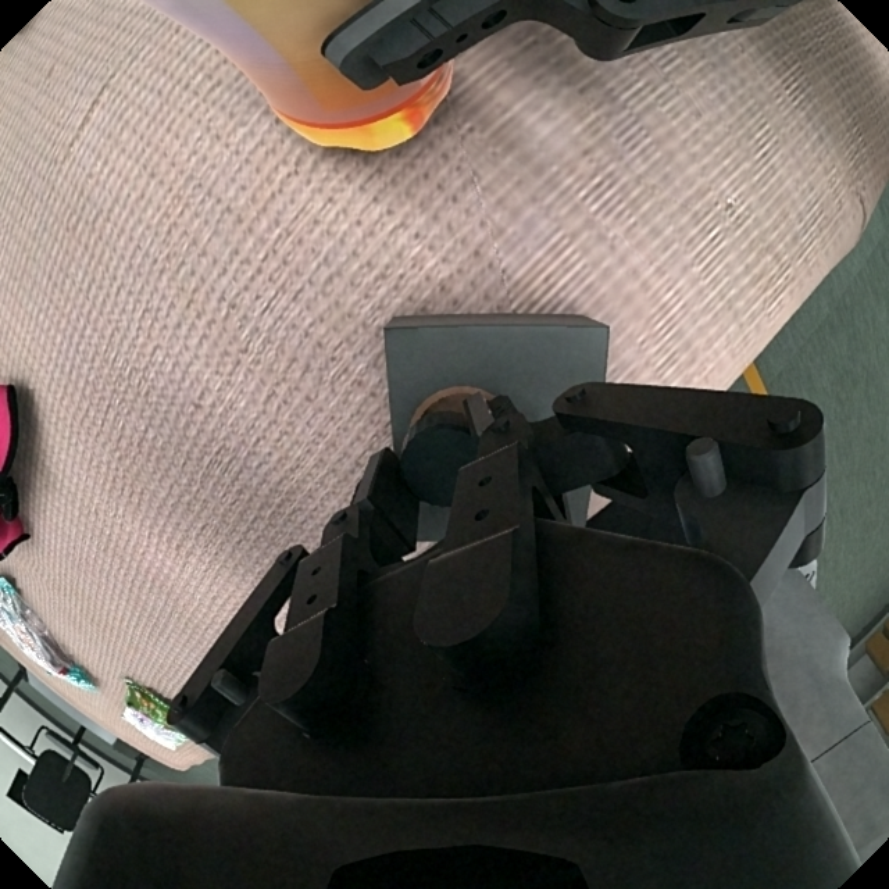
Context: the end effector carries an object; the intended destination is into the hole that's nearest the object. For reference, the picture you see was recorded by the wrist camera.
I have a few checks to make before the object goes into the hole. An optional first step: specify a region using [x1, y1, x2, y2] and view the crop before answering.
[340, 340, 590, 590]
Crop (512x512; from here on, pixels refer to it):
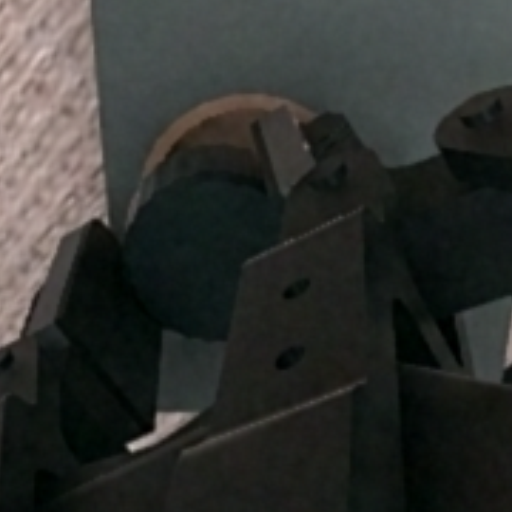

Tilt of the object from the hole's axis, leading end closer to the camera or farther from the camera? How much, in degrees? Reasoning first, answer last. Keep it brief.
Leading end at (216, 229)
10 mm back along its center line: (217, 252)
If it were straight, that would be at (217, 255)
The difference has a component of 3.3 px closer to the camera
At about 5.38 px/mm, that's 3.3 / 5.38 = 0.6 mm
Its tail end leans asin(0.6 / 10) = 3° that way, so its leading end points farther from the camera
Answer: 3° farther

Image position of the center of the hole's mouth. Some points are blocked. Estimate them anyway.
(249, 199)

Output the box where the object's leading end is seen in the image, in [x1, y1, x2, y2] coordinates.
[127, 142, 306, 308]

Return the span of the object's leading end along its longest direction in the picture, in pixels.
179

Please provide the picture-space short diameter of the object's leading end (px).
165

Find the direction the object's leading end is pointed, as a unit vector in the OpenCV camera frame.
[0.00, -0.36, 0.93]

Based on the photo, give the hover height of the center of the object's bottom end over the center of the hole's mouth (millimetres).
12.0

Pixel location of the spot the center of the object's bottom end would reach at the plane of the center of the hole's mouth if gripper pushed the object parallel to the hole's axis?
(215, 201)

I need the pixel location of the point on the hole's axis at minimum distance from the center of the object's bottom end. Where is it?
(252, 227)
